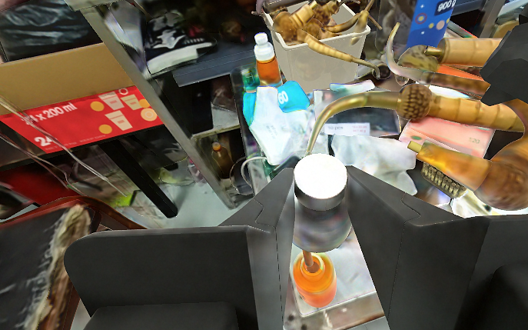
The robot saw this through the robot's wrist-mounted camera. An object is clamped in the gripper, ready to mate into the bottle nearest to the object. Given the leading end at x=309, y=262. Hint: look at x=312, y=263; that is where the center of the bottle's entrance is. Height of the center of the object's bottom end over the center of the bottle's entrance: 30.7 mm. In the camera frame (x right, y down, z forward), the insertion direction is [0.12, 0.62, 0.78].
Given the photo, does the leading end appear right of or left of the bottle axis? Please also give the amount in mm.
0.7 mm left
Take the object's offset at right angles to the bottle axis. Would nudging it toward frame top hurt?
No
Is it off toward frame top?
No
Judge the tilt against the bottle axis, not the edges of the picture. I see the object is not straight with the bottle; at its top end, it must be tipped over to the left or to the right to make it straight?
It must be tipped to the left.
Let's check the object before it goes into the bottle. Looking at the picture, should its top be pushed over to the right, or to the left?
Left
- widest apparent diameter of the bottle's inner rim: 17 px
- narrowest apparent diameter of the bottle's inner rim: 16 px
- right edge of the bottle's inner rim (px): x=320, y=263
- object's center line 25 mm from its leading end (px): x=309, y=252
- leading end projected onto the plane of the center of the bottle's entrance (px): x=311, y=272
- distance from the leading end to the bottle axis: 6.8 mm
